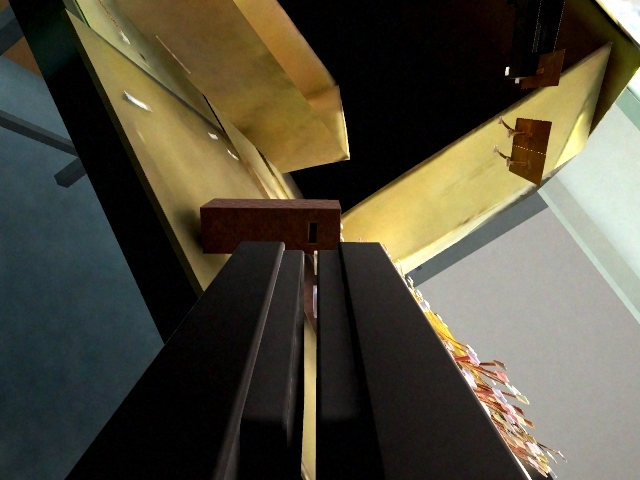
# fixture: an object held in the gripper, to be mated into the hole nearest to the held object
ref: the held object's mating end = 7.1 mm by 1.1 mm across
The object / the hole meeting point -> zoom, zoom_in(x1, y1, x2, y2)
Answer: zoom_in(240, 190, 350, 300)
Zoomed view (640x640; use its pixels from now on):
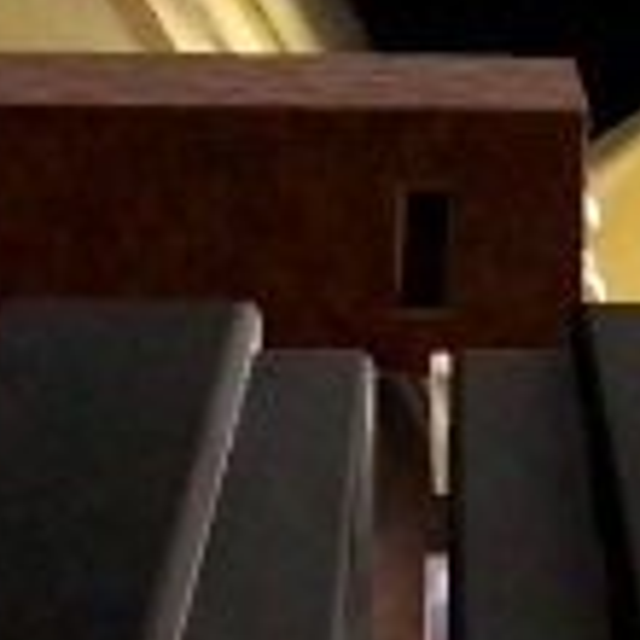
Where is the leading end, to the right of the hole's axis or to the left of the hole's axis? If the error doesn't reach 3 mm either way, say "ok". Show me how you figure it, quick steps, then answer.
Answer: Leading end at (440, 406), hole at (422, 249)
Gap along the axis ≈ 48.4 mm
Pushed straight in, it lands at (445, 229)
Its miss has a component of 23.8 px to the right
Scale that way ≈ 12.05 px/mm
Offset = 23.8 / 12.05 = 2.0 mm
Answer: ok
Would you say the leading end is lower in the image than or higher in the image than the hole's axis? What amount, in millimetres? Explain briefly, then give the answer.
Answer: Leading end at (440, 406), hole at (422, 249)
Gap along the axis ≈ 48.4 mm
Pushed straight in, it lands at (445, 229)
Its miss has a component of 20.2 px toward the top of the picture
Scale that way ≈ 11.71 px/mm
Offset = 20.2 / 11.71 = 1.7 mm
Answer: higher, 1.7 mm
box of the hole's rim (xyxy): [397, 190, 446, 307]
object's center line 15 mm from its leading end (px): (443, 485)
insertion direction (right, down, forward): [0.00, -0.26, 0.97]
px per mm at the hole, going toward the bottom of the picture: 11.7
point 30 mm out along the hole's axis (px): (415, 350)
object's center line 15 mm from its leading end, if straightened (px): (438, 486)
